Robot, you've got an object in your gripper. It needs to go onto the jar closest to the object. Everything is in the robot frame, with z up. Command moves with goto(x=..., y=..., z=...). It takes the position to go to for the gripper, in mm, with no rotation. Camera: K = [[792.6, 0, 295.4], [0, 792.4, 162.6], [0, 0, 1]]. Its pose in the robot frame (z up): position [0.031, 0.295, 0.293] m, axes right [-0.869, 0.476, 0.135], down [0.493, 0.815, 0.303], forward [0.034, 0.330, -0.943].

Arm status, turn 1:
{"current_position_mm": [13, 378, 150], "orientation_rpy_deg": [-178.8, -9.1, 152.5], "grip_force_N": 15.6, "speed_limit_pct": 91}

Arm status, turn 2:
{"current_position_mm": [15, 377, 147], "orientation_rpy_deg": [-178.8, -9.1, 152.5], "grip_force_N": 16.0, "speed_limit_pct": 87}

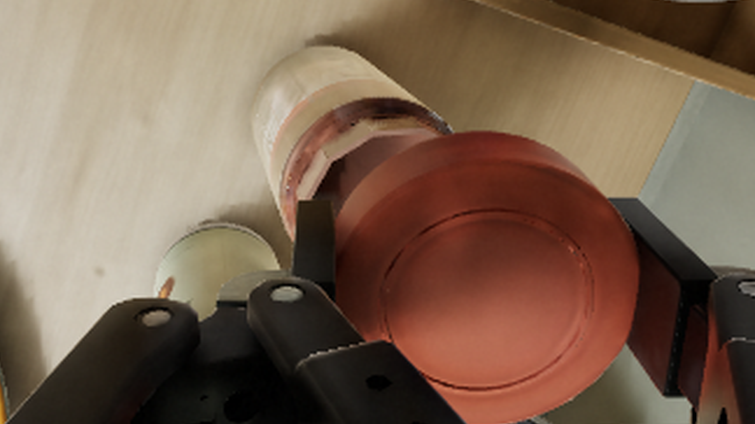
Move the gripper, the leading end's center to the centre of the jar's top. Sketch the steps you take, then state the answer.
Now at [15, 377, 147]
Move by [6, 8, -47]
x: 15 + 6 = 21
y: 377 + 8 = 385
z: 147 - 47 = 100
Answer: goto(x=21, y=385, z=100)
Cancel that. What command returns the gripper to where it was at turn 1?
goto(x=13, y=378, z=150)
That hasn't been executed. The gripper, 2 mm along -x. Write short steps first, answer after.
Now at [15, 377, 147]
Move by [-2, 0, 0]
x: 15 - 2 = 13
y: 377 + 0 = 377
z: 147 + 0 = 147
Answer: goto(x=13, y=377, z=147)
